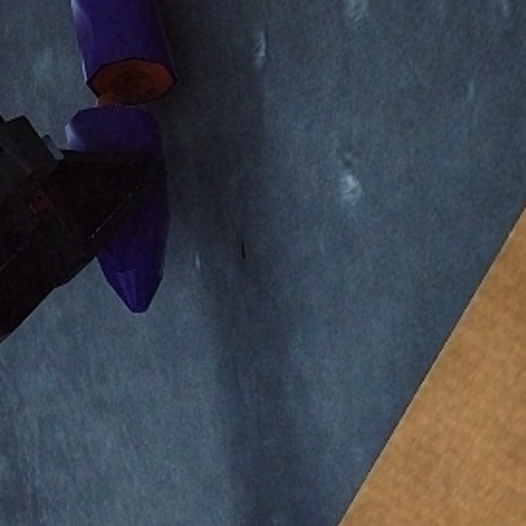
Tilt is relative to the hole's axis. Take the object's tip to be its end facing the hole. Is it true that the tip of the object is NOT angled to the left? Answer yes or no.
yes
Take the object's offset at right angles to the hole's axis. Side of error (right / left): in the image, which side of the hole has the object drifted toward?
Left
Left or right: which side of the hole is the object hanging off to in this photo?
left
